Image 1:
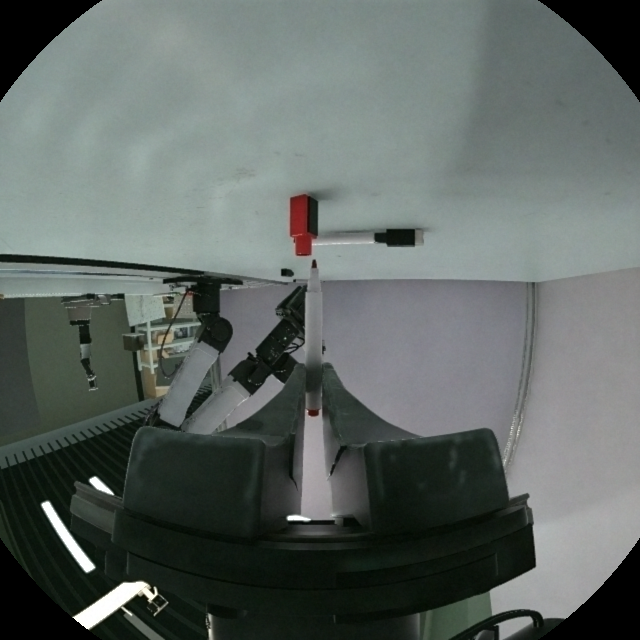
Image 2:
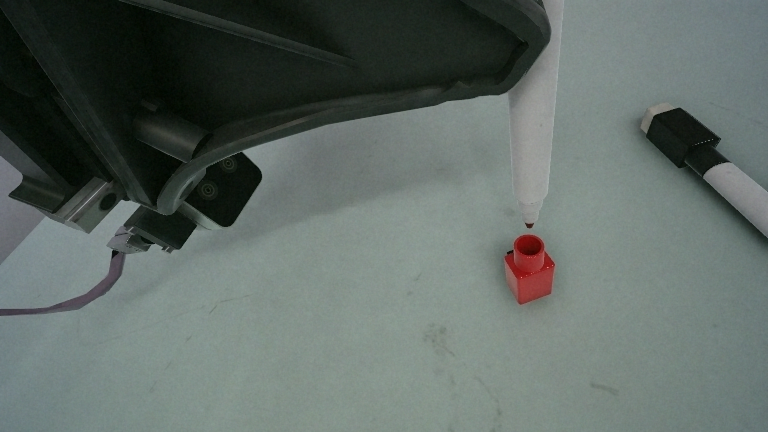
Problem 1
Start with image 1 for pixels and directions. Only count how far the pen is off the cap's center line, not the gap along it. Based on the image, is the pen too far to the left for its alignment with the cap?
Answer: No
